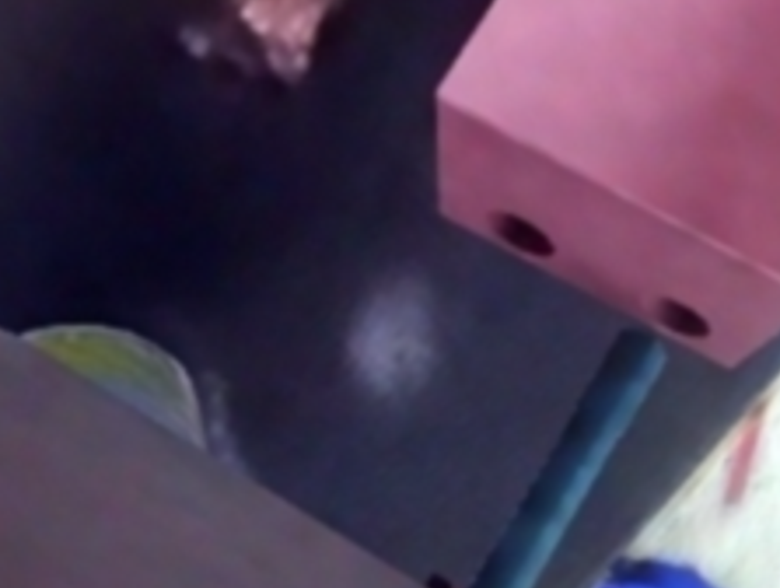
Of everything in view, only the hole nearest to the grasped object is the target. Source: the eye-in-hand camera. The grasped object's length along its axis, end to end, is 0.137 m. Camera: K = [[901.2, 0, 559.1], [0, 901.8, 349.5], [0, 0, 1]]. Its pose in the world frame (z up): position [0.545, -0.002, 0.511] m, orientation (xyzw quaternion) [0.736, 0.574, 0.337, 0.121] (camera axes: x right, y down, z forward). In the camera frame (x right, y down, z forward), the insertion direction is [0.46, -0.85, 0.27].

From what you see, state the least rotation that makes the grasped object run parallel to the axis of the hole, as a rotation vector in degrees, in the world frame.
[-1, 3, 5]
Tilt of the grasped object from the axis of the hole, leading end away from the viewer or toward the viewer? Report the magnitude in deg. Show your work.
If it were straight, the grasped object would be seen about 71° from end-on
It's seen about 66° from end-on
Its back end leans 71 - 66 = 5° toward the viewer, so its leading end points away from the viewer
=> away, 5 deg
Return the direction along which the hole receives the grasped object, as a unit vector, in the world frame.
[-0.42, 0.74, -0.52]
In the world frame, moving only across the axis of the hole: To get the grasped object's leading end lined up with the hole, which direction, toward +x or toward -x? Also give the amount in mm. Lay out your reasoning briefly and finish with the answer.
Move to the right ≈ 3.1 mm, along [0.39, 0.66, 0.64]
Move away from the viewer ≈ -6.1 mm, along [0.82, 0.07, -0.57]
x: 3.1 × 0.39 + -6.1 × 0.82 = -3.8 mm
=> -x, 3.8 mm
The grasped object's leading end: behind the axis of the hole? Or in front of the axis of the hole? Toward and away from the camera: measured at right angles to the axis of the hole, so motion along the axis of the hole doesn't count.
behind
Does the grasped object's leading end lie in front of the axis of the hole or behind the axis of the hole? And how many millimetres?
behind, 6.1 mm
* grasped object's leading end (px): [645, 341]
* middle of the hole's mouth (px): [674, 316]
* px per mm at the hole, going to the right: 5.0
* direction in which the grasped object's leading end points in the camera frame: [0.50, -0.79, 0.35]
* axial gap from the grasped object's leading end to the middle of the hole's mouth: 5.4 mm
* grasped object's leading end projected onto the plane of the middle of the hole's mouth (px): [656, 319]
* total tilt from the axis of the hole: 6 deg
